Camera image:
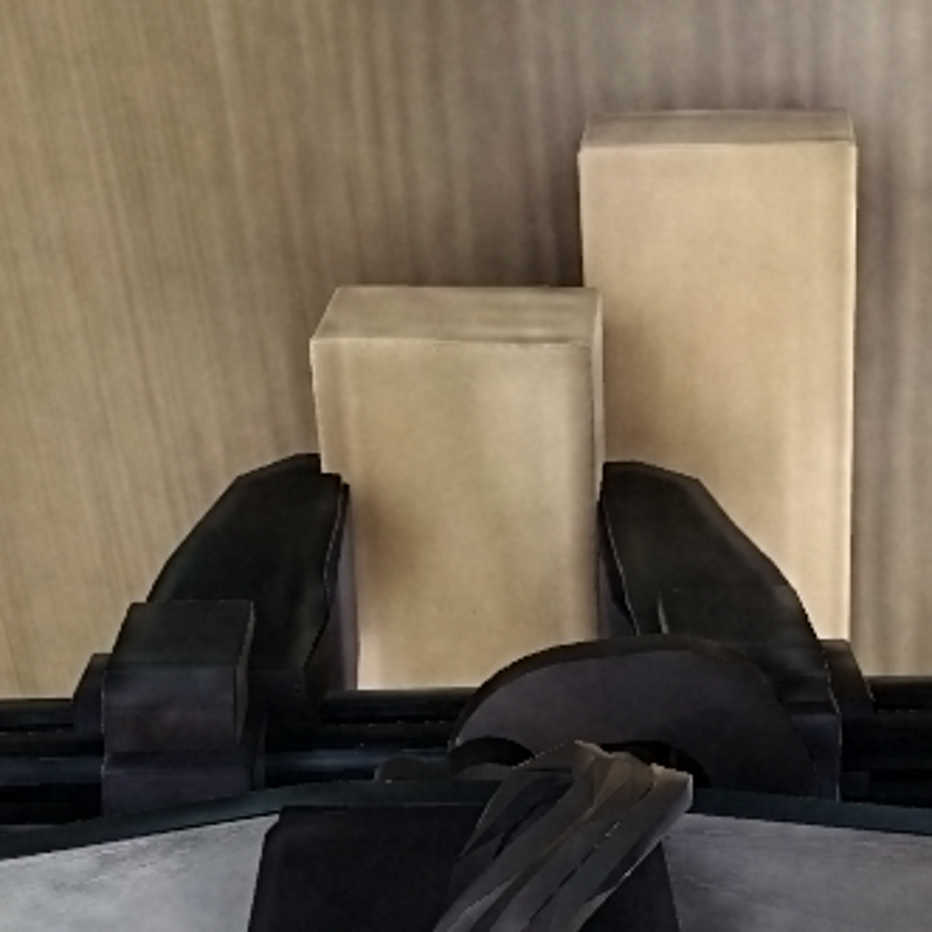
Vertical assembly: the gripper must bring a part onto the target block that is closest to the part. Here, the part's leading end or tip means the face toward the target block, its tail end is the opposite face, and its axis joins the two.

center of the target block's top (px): (720, 516)
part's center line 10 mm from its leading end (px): (468, 568)
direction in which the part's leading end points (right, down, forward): [0.18, -0.39, 0.90]
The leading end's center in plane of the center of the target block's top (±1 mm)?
no
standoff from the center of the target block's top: 6 mm
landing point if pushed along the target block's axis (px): (486, 496)
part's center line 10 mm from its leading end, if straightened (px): (467, 566)
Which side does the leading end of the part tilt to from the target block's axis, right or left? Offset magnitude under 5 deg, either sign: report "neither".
neither
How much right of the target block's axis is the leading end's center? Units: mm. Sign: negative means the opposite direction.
-27
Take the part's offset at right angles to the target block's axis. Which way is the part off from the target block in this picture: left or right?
left
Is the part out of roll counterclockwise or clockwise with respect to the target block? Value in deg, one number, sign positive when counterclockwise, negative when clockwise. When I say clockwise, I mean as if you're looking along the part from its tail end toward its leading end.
-1
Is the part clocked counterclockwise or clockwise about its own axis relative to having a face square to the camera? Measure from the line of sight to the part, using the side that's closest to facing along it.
counterclockwise
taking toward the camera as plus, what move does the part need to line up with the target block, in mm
+2 mm
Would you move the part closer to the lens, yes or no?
Yes
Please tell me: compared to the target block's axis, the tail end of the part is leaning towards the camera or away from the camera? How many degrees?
away, 2 deg
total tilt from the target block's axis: 2 deg
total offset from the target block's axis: 28 mm
